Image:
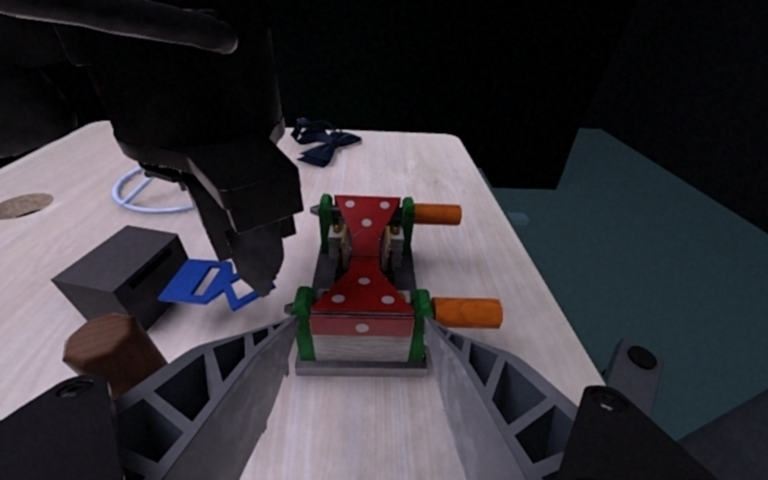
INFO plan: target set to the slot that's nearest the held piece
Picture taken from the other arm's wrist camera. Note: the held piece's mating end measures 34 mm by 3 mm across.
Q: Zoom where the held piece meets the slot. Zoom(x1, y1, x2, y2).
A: zoom(110, 190, 340, 420)
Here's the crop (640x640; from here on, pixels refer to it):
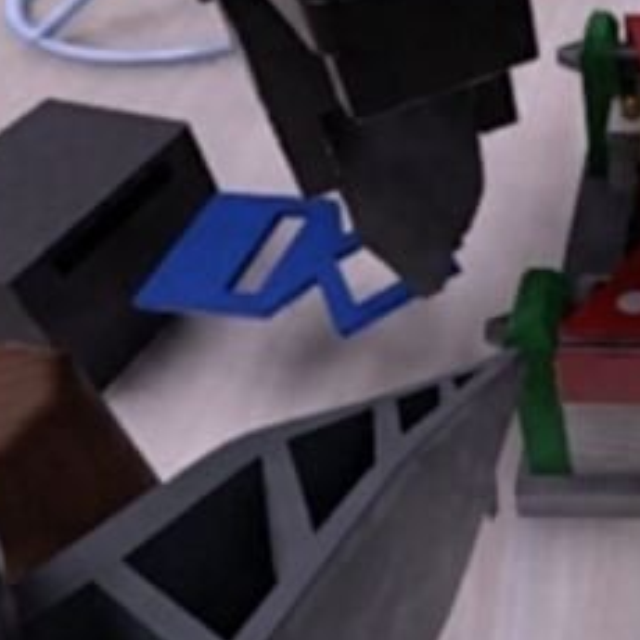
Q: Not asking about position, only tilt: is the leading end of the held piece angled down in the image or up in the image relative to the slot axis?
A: down
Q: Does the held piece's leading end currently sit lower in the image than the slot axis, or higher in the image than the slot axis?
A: lower
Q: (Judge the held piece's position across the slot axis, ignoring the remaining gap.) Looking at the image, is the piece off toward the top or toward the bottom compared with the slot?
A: It's off toward the bottom of the image.
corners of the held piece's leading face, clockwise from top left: (217, 190), (223, 198), (139, 308), (131, 301)
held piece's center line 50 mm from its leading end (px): (361, 261)
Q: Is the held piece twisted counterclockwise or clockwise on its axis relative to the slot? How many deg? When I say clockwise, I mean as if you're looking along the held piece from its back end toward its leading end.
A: counterclockwise, 8 degrees
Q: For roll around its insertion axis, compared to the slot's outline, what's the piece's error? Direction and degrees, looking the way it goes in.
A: Counterclockwise 8°
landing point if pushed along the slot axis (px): (111, 233)
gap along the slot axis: 18.6 mm
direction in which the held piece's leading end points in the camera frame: [-0.98, -0.04, 0.20]
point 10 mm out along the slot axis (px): (153, 222)
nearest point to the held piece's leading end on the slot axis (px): (185, 228)
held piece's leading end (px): (180, 246)
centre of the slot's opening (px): (117, 215)
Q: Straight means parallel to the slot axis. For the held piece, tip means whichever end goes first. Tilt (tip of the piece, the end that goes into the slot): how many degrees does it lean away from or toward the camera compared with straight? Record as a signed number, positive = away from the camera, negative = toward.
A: 7°
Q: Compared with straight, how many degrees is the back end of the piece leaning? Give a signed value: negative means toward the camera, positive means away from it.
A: -7°
